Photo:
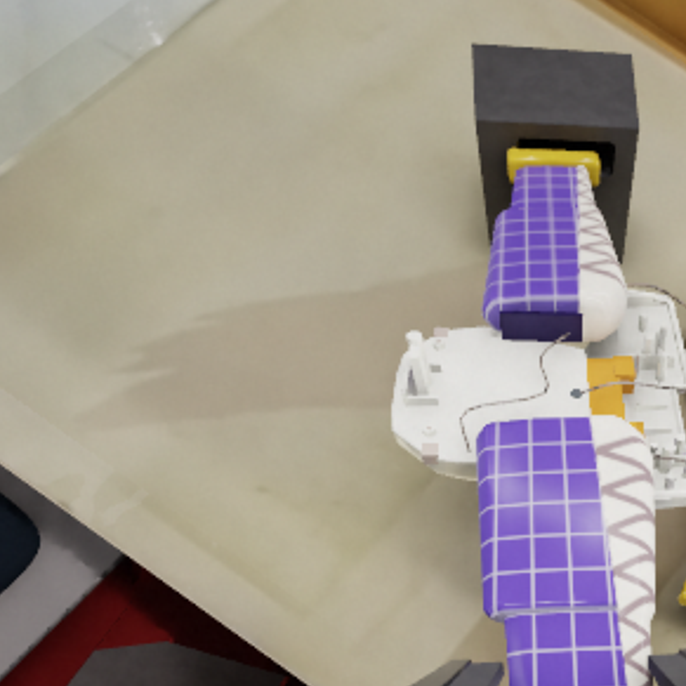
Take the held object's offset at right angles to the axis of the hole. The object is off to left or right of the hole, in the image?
Left
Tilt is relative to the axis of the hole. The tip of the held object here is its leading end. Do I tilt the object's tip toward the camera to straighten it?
Yes.
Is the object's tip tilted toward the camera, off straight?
No.
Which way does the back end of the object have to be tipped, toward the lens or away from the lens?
Away from the lens
